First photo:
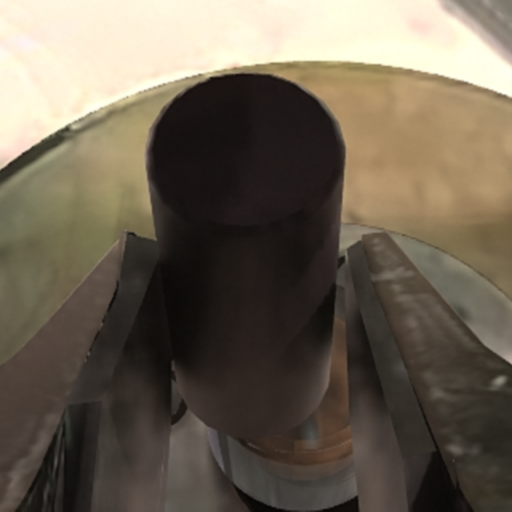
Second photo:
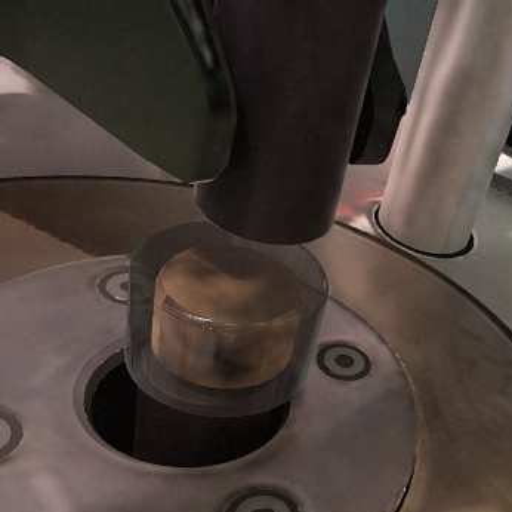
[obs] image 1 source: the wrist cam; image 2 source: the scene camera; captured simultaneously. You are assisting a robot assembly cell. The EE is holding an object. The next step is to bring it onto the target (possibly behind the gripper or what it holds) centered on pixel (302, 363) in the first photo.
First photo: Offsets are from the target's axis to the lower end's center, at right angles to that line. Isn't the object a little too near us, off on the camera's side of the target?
Yes

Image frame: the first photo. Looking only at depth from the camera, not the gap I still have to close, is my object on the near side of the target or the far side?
It's on the near side.

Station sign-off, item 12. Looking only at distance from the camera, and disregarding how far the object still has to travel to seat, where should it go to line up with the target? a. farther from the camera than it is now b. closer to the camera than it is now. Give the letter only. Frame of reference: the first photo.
a

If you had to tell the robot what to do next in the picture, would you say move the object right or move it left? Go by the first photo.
I'd say move it right.
